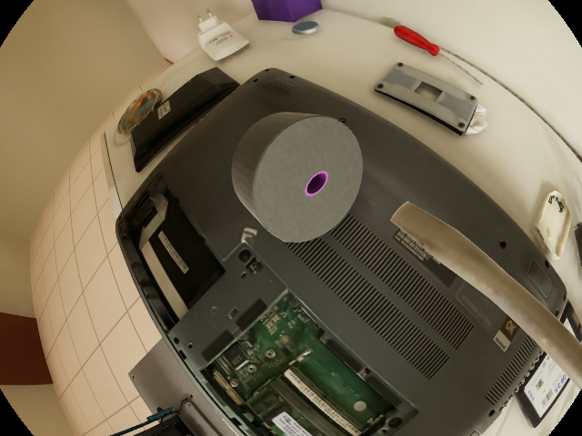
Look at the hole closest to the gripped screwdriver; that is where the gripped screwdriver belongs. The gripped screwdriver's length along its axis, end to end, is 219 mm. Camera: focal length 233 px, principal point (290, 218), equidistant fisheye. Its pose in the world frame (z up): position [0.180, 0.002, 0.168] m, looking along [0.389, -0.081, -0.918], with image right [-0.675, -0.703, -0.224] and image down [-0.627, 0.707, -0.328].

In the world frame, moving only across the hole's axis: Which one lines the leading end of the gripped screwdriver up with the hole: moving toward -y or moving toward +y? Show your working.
Move toward the bottom of the picture ≈ 4.1 mm, along [-0.19, 0.90, -0.38]
Move away from the viewer ≈ -1.2 mm, along [-0.40, -0.43, -0.81]
y: 4.1 × 0.9 + -1.2 × -0.43 = 4.2 mm
=> +y

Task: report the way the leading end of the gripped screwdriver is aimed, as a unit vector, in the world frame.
[0.91, -0.08, -0.40]

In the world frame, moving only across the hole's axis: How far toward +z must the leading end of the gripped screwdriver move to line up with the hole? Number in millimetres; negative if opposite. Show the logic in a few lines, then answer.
Move toward the bottom of the picture ≈ 4.1 mm, along [-0.19, 0.90, -0.38]
Move away from the viewer ≈ -1.2 mm, along [-0.40, -0.43, -0.81]
z: 4.1 × -0.38 + -1.2 × -0.81 = -0.6 mm
=> -0.6

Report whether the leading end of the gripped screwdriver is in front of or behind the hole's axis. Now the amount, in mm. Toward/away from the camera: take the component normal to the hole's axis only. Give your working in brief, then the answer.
Leading end at (398, 210), hole at (316, 183)
Gap along the axis ≈ 33.1 mm
Pushed straight in, it lands at (324, 174)
Its miss has a component of 2.5 px away from the viewer
Scale that way ≈ 2.08 px/mm
Offset = 2.5 / 2.08 = 1.2 mm
=> 1.2 mm behind

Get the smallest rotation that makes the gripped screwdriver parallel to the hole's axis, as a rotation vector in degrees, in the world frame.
[2, 3, 4]

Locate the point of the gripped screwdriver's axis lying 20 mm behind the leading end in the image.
(459, 253)

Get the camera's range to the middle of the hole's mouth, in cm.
8.4 cm

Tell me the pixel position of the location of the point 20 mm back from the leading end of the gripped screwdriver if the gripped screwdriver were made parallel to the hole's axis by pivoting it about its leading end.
(463, 246)

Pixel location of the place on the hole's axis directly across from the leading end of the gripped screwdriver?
(390, 223)
